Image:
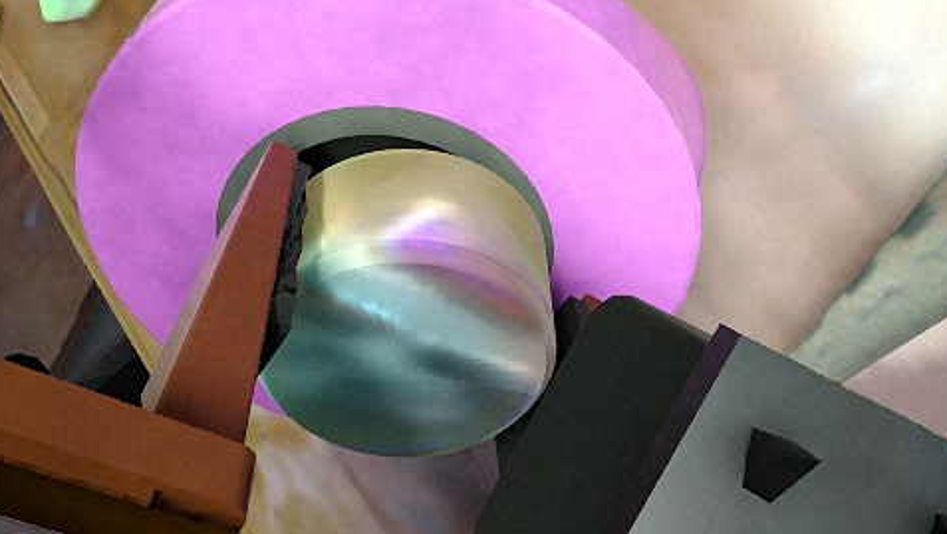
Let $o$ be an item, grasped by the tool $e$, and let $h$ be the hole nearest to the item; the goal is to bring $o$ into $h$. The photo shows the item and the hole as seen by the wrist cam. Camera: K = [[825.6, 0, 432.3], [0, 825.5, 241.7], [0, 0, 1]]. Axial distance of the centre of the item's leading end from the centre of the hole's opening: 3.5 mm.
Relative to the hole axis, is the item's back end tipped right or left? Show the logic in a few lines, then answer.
Leading end at [407, 267]
20 mm back along its center line: [402, 356]
If it were straight, that would be at [393, 356]
The difference has a component of 9.2 px right
At about 6.6 px/mm, that's 9.2 / 6.6 = 1.4 mm
Its back end leans asin(1.4 / 20) = 4° that way, so its leading end points left
So: right
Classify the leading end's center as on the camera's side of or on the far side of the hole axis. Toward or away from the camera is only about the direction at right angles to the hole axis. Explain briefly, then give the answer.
Leading end at [407, 267], hole at [383, 256]
Gap along the axis ≈ 3.5 mm
Pushed straight in, it lands at [409, 254]
Its miss has a component of 6.8 px towards the camera
Scale that way ≈ 4.26 px/mm
Offset = 6.8 / 4.26 = 1.6 mm
So: camera's side
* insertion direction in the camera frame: [0.08, -0.65, 0.75]
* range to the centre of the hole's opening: 14.4 cm
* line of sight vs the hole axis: 43°
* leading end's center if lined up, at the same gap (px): [380, 270]
